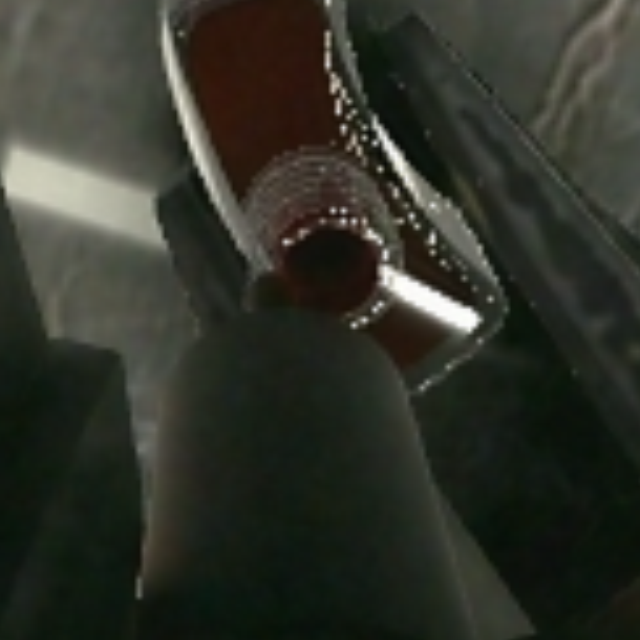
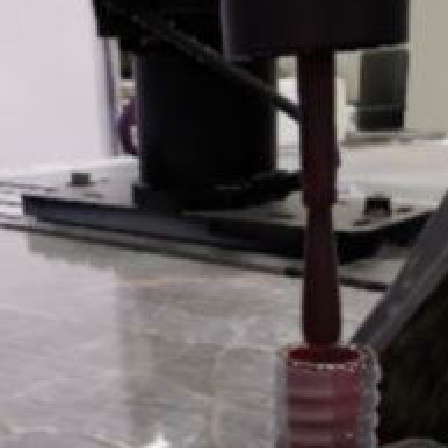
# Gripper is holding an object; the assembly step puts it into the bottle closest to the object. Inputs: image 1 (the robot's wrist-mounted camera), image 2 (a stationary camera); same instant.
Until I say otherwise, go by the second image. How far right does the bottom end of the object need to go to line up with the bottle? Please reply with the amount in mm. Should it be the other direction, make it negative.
0.3
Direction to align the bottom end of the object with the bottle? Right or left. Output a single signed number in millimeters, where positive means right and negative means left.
0.3
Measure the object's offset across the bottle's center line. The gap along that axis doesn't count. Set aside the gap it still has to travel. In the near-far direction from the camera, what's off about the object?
It's too near the camera.
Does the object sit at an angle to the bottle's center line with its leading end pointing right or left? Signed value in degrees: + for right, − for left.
4
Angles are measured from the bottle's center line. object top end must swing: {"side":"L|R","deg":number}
{"side":"R","deg":4}
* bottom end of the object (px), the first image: (270, 291)
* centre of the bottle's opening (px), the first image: (329, 272)
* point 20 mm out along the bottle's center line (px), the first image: (351, 384)
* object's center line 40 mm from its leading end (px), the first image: (291, 540)
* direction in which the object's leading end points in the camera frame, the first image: [-0.06, -0.36, 0.93]
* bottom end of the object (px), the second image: (321, 344)
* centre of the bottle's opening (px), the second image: (324, 354)
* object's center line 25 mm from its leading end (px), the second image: (314, 50)
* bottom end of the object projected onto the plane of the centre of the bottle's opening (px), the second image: (321, 369)
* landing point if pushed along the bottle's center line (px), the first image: (269, 279)
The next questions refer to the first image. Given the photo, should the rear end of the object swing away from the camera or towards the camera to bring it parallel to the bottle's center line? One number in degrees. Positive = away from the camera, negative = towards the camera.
4
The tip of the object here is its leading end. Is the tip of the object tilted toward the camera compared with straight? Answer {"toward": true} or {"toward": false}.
{"toward": false}
